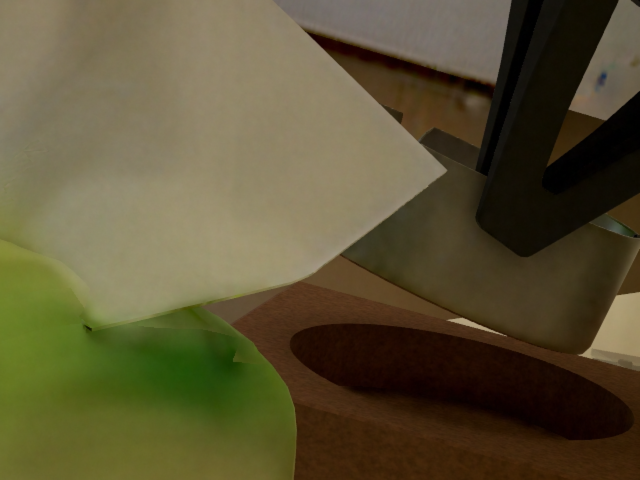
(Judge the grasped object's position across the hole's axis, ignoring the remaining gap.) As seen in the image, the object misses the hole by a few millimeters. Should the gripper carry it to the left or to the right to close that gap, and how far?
To the right, 13.0 mm

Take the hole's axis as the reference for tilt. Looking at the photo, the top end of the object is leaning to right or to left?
right

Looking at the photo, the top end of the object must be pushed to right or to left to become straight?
left

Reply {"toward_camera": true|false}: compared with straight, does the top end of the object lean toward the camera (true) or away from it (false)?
{"toward_camera": false}

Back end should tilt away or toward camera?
toward

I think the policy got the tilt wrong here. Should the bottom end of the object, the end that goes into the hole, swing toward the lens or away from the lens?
away
